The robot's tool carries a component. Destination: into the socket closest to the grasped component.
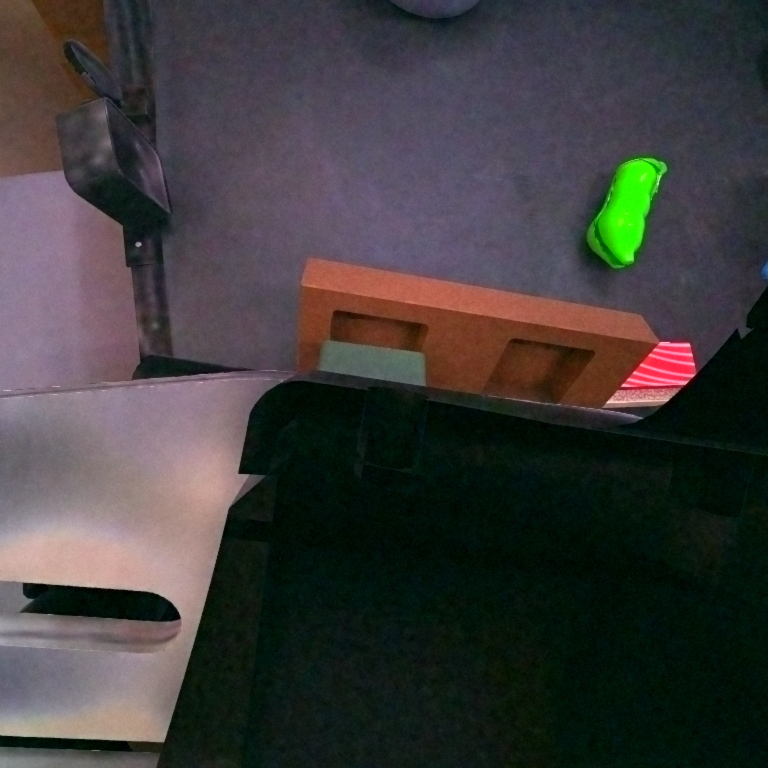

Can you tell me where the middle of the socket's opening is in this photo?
(373, 353)
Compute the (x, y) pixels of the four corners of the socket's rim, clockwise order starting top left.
(332, 309), (430, 324), (407, 390), (324, 378)
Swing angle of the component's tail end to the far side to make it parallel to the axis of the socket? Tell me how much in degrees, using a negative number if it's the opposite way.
-5.7
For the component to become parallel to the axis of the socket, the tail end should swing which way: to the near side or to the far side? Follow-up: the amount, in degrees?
Near side, 5.7 deg
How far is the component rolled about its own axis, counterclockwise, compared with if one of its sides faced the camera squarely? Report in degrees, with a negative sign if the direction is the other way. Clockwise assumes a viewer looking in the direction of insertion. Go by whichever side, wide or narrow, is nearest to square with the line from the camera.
-4.2
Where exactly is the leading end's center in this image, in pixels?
(368, 378)
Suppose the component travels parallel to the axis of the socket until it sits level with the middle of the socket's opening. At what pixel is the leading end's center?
(369, 349)
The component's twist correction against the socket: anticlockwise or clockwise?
The twist correction is clockwise.
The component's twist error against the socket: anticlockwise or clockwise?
The twist error is anticlockwise.
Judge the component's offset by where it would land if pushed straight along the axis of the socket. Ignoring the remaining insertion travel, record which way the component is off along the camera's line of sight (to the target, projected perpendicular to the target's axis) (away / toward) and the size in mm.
Toward, 2.0 mm
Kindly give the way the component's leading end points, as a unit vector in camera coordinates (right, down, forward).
[0.04, -0.79, 0.62]
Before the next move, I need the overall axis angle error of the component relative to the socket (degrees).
5.8 deg
